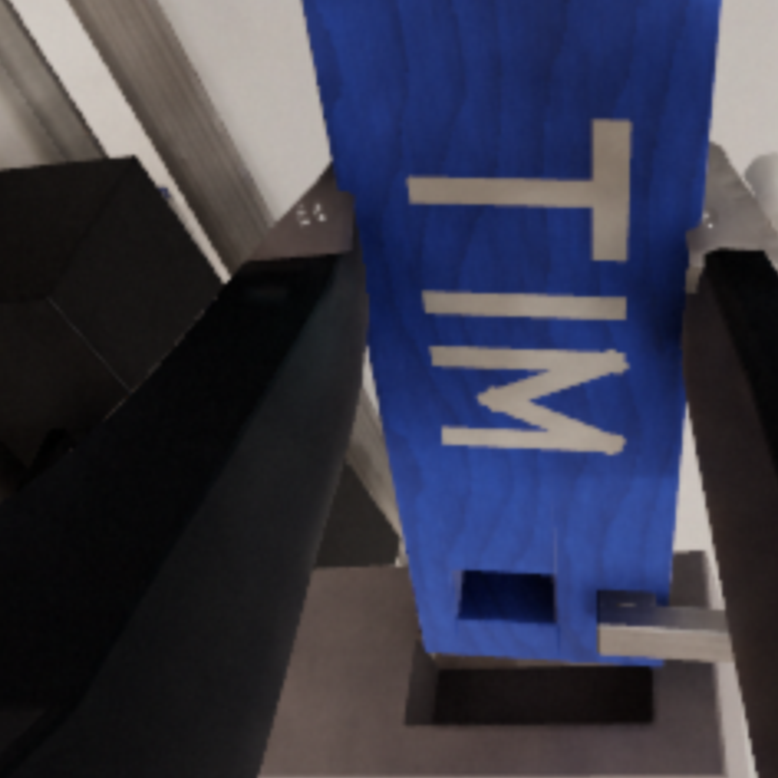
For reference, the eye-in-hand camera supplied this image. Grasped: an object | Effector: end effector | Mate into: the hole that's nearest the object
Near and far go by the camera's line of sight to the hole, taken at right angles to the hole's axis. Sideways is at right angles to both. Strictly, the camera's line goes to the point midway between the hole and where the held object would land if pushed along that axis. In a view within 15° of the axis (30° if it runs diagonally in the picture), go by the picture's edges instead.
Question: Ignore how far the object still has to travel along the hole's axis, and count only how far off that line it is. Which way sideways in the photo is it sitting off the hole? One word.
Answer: right

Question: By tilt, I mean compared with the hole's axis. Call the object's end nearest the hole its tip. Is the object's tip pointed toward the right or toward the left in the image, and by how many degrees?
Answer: Toward the left, 12°

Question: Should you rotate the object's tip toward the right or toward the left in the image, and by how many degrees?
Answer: Toward the right, 12°

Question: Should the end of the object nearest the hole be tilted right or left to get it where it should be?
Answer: right
